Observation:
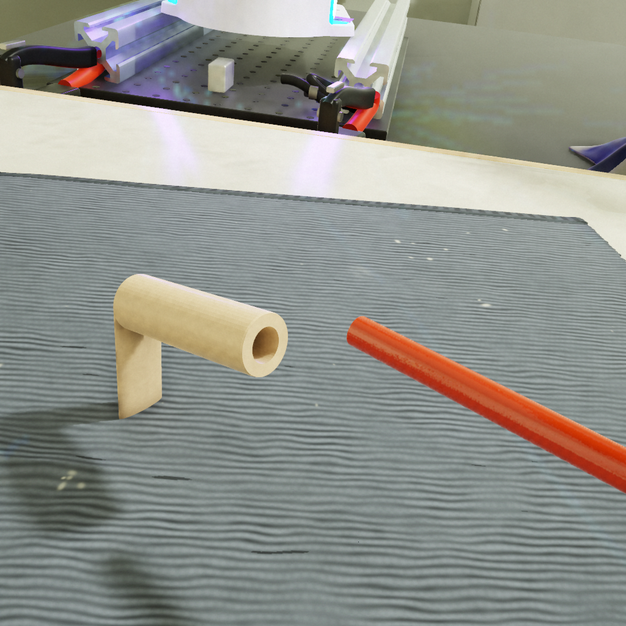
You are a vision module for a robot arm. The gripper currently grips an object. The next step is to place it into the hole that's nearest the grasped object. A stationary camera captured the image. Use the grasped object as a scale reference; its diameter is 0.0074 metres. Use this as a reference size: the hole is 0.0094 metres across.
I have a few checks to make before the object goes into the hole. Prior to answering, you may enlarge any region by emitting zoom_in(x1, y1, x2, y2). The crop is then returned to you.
zoom_in(220, 150, 470, 400)
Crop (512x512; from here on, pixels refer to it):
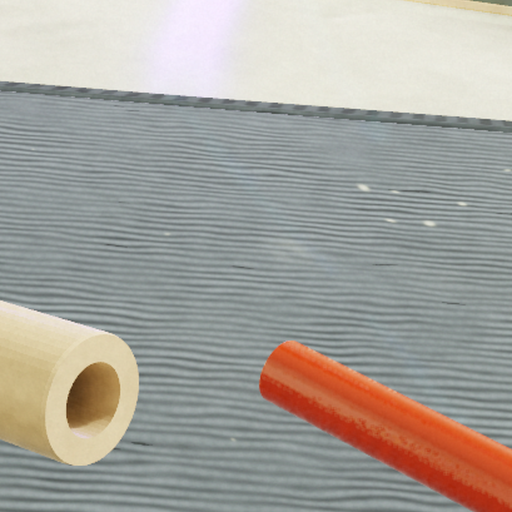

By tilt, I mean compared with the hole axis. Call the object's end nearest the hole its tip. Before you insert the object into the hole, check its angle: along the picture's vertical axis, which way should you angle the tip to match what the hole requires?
Down

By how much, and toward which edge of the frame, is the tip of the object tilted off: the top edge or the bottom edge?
10° toward the top edge

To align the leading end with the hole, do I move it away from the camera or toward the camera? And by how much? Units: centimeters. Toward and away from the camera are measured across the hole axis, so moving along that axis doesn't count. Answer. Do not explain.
toward, 0.34 cm

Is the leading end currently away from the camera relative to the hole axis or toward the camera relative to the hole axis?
away
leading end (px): (280, 370)
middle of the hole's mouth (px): (93, 400)
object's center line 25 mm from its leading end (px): (465, 466)
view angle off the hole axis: 50 degrees
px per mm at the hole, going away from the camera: 5.4
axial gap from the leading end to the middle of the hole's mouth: 2.18 cm
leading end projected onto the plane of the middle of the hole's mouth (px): (135, 328)
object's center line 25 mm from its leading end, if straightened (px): (478, 427)
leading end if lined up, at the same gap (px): (238, 449)
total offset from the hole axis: 1.03 cm
